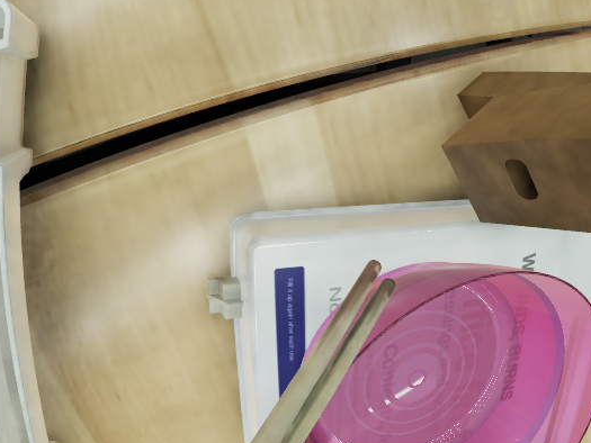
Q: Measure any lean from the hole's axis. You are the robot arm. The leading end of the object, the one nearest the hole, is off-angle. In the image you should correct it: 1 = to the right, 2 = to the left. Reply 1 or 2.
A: 1
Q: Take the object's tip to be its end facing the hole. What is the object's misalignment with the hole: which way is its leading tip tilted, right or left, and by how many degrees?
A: Left, 13 degrees
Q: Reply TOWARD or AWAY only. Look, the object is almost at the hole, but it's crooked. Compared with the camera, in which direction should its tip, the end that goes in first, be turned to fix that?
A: TOWARD
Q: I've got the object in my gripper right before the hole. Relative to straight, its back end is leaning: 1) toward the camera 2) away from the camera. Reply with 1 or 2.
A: 1
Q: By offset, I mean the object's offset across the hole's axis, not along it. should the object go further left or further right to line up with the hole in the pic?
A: further right
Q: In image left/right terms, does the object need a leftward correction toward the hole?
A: No
